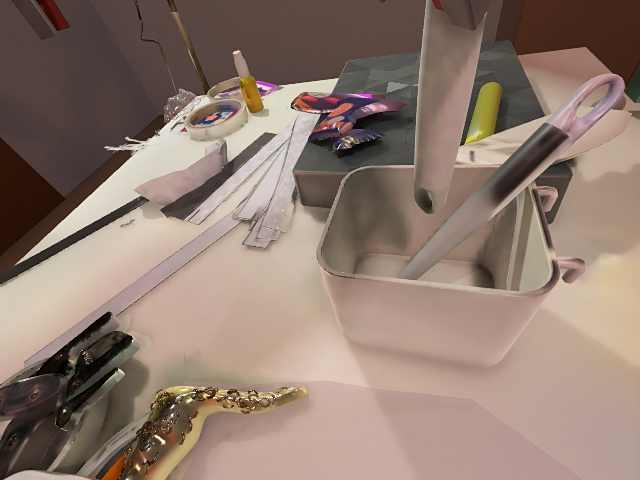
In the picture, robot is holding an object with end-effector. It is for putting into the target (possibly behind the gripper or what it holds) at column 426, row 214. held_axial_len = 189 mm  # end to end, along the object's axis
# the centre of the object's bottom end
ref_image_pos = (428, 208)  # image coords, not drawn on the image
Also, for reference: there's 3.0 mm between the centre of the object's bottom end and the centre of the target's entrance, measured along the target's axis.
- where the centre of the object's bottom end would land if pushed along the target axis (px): (427, 213)
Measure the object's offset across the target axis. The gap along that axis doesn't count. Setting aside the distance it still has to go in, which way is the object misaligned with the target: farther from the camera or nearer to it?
Farther
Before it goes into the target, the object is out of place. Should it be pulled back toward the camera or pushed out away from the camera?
Pulled back
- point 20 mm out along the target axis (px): (429, 179)
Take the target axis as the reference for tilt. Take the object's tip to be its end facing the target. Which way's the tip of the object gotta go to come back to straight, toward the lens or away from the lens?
Toward
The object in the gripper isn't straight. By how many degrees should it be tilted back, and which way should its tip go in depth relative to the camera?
17°, tip toward the camera
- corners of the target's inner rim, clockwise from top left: (349, 167), (525, 166), (561, 296), (314, 269)
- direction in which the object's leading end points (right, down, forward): [0.25, 0.42, 0.87]
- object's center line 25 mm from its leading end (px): (432, 174)
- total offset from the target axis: 1 mm
